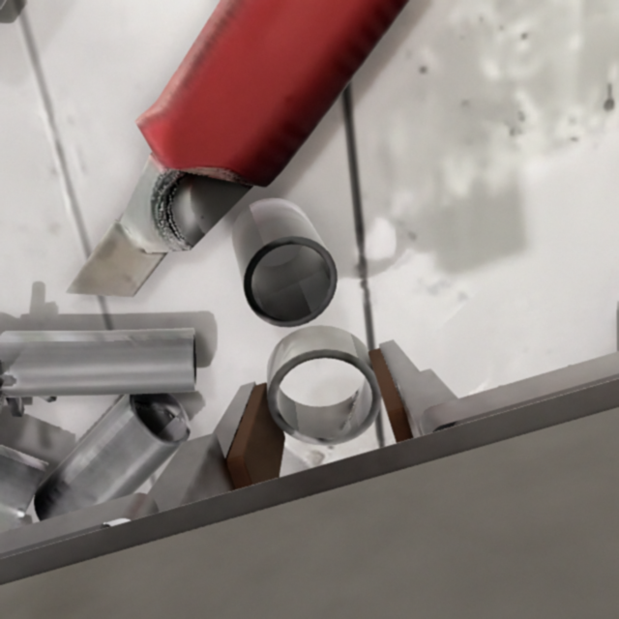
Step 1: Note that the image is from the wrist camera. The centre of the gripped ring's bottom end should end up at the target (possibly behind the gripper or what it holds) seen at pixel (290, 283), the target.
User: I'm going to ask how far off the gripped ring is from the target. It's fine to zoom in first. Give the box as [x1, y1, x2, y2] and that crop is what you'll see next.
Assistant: [130, 130, 480, 480]
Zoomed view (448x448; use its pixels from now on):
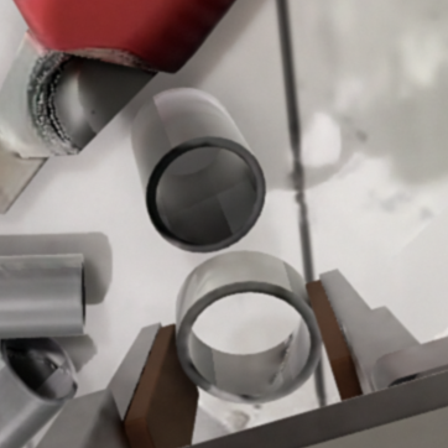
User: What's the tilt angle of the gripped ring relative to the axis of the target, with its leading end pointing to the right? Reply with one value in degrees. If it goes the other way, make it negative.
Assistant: 4
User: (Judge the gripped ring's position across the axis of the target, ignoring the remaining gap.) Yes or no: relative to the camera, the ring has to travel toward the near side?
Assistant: Yes
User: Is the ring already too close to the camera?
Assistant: No
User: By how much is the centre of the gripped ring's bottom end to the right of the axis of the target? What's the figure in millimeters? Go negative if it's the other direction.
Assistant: 1.1
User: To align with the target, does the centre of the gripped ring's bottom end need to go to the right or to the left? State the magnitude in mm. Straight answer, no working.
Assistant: left, 1.1 mm
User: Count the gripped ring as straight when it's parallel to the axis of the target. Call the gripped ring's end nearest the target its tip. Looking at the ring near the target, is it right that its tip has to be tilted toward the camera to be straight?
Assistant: Yes
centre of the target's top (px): (206, 196)
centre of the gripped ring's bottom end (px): (244, 307)
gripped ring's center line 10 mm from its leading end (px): (247, 331)
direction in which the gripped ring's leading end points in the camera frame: [-0.05, -0.35, 0.94]
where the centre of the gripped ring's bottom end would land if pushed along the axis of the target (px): (233, 270)
